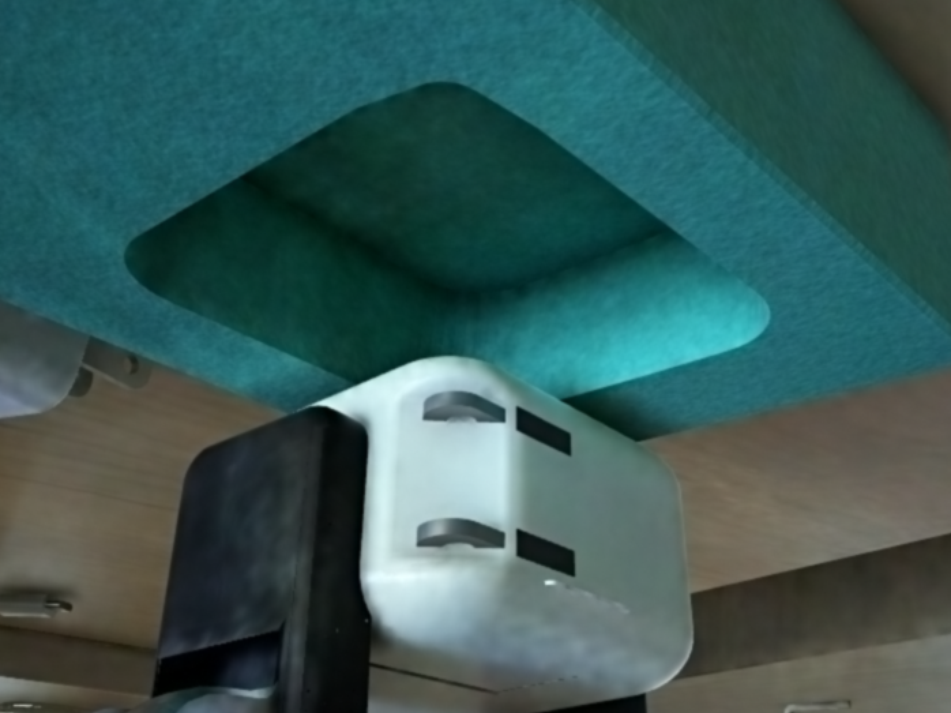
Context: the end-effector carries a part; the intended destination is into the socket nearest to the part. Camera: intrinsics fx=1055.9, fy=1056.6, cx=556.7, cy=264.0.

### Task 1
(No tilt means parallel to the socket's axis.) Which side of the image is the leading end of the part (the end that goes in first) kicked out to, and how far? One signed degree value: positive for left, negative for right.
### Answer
4°
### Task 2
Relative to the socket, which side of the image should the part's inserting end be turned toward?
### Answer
Right
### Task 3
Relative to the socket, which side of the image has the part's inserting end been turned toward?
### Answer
Left
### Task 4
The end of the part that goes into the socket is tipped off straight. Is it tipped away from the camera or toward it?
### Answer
away
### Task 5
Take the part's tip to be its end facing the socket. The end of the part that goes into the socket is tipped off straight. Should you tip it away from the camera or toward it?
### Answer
toward
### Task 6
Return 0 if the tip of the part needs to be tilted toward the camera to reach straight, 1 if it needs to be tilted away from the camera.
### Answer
0
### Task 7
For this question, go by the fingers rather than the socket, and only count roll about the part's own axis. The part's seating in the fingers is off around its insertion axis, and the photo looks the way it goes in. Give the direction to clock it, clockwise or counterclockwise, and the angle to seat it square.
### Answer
clockwise, 3°
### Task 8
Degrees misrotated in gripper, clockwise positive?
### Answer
-3°
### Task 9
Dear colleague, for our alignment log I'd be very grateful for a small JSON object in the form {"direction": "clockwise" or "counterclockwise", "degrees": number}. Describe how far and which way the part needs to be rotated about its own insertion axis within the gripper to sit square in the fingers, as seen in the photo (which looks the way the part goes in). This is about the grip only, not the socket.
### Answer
{"direction": "clockwise", "degrees": 3}
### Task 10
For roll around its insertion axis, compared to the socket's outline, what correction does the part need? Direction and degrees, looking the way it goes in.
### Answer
Counterclockwise 3°
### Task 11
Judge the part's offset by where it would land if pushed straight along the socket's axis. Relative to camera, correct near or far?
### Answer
Near
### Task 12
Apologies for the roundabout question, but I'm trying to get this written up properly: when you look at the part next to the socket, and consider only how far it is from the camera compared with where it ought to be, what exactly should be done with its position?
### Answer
Move it closer to the camera
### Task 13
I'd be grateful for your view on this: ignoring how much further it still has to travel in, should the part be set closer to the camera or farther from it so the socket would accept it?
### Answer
closer
